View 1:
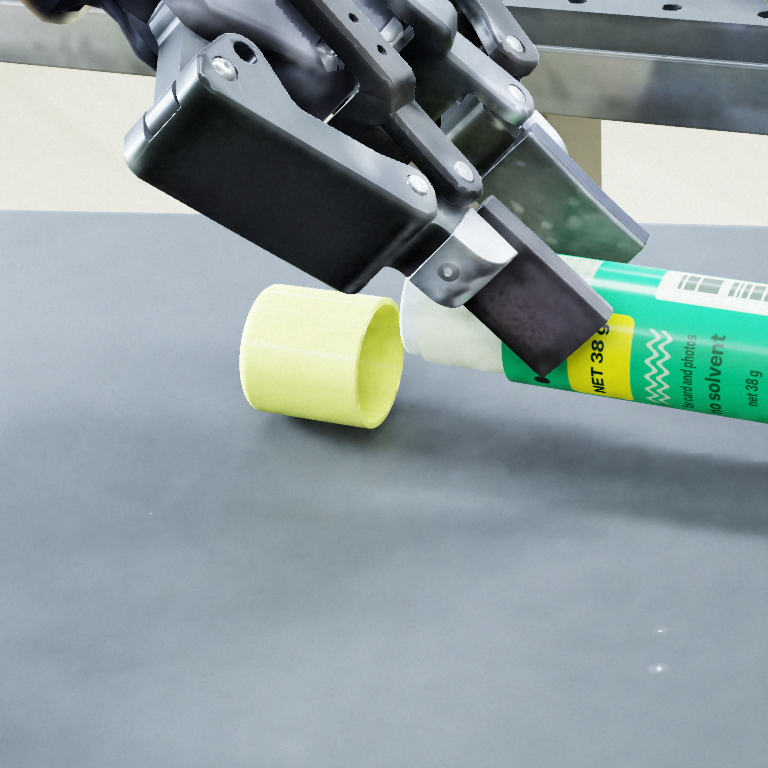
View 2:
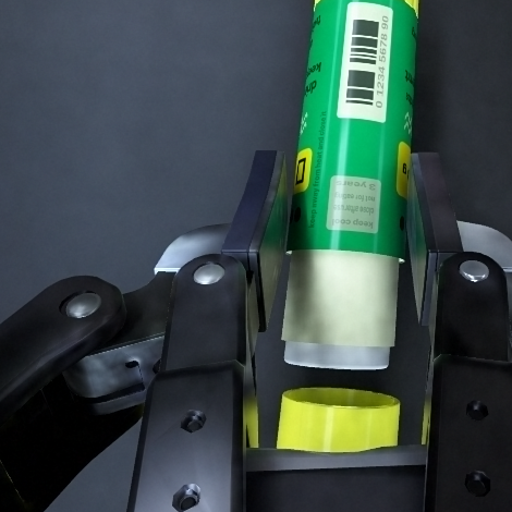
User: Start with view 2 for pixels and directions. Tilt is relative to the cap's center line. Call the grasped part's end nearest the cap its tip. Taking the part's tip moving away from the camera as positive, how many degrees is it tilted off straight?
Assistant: -1.7°

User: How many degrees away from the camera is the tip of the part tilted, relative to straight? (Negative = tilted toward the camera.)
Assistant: -1.7°

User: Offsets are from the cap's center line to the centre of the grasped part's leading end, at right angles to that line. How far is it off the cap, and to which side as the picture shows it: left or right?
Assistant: 2.1 mm to the left

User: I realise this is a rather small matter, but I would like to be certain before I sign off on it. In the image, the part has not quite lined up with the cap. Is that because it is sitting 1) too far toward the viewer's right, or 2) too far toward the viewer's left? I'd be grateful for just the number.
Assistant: 2

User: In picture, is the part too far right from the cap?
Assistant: No

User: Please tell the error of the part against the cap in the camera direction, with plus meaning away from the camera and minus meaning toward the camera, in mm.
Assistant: -16.8 mm

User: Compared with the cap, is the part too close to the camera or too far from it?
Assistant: Too close

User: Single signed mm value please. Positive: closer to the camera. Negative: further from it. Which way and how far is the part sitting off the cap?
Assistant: 16.8
